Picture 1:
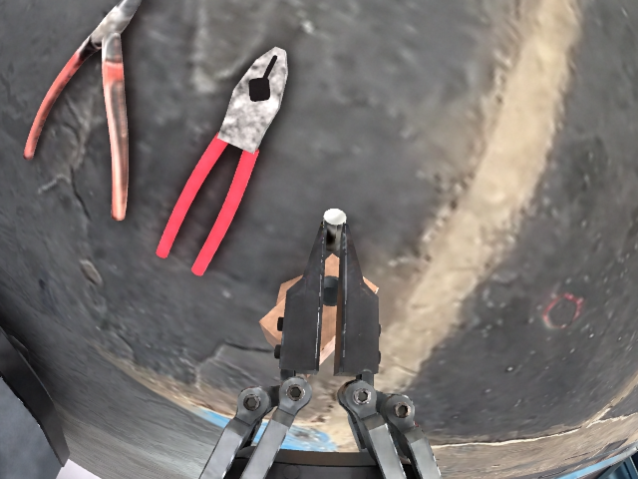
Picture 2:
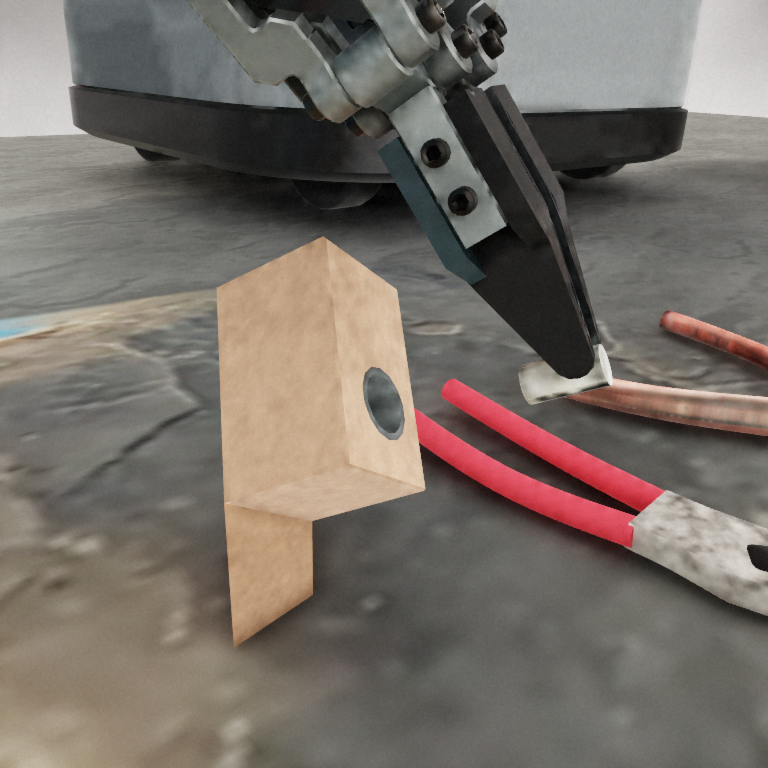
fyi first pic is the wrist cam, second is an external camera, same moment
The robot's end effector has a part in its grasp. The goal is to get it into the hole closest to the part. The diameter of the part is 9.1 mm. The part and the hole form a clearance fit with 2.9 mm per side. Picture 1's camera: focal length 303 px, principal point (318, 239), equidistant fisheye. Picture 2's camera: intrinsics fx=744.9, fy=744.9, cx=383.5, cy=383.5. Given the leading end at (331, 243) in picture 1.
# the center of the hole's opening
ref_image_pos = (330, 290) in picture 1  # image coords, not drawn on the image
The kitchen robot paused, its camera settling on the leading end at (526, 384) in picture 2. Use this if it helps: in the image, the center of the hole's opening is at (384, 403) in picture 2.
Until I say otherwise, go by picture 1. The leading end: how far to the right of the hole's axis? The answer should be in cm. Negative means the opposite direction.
-0.25

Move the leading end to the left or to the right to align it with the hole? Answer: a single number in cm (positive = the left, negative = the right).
-0.25

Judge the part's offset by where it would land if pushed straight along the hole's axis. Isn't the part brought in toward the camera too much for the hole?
No

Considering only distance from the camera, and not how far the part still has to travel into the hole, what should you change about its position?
Move it closer to the camera

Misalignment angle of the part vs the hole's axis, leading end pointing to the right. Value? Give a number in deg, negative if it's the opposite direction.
-1

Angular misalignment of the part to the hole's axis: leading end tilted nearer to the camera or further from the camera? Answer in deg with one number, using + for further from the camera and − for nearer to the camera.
-3

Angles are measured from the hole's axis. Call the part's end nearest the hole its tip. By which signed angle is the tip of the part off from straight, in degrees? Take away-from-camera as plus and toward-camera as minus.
-3°
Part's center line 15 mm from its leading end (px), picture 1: (334, 221)
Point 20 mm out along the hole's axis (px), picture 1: (333, 271)
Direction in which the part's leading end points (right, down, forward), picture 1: [-0.05, 0.63, 0.78]
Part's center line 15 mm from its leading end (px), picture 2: (593, 367)
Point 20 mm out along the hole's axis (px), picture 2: (459, 377)
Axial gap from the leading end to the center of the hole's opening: 3.31 cm
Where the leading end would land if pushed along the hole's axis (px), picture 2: (399, 425)
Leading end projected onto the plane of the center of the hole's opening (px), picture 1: (327, 278)
